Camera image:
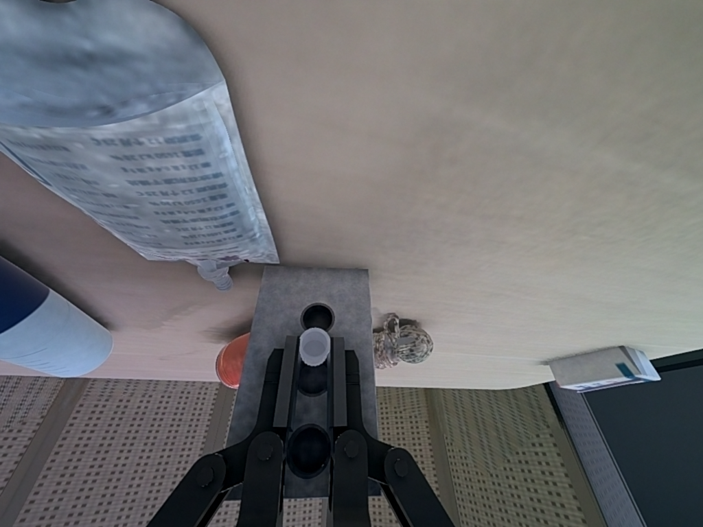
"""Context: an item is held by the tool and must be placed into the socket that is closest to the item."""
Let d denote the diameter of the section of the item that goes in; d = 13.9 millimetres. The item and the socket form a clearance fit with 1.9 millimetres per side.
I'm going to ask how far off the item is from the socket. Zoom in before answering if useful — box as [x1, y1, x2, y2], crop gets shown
[260, 320, 360, 420]
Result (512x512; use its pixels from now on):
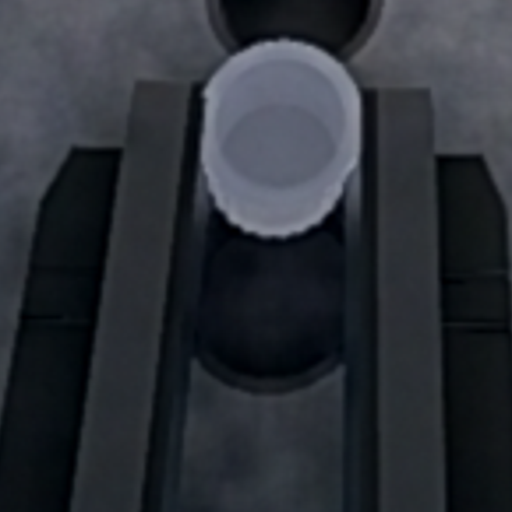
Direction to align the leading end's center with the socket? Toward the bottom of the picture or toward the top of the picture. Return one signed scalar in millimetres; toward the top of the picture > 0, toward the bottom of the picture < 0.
-9
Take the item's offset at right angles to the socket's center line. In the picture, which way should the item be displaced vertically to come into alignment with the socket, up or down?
Down
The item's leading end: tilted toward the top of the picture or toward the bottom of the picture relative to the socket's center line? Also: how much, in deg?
2 deg up
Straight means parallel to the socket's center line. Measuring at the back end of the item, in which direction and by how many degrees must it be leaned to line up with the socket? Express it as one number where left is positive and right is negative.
+3°
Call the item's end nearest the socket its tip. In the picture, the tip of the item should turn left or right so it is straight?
right
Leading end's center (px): [277, 166]
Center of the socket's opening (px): [276, 284]
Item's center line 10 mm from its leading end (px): [279, 141]
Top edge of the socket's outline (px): [283, 194]
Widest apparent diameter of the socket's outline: 188 px
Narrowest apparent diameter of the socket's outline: 172 px
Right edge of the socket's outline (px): [363, 285]
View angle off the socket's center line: 12 deg
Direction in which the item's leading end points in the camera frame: [-0.14, 0.53, 0.84]
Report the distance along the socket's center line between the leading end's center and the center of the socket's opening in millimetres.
Hard to tell when looking along the axis: probably 7 to 23 mm. A side view would settle it.
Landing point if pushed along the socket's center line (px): [281, 192]
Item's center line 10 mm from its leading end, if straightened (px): [273, 136]
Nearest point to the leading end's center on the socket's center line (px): [271, 262]
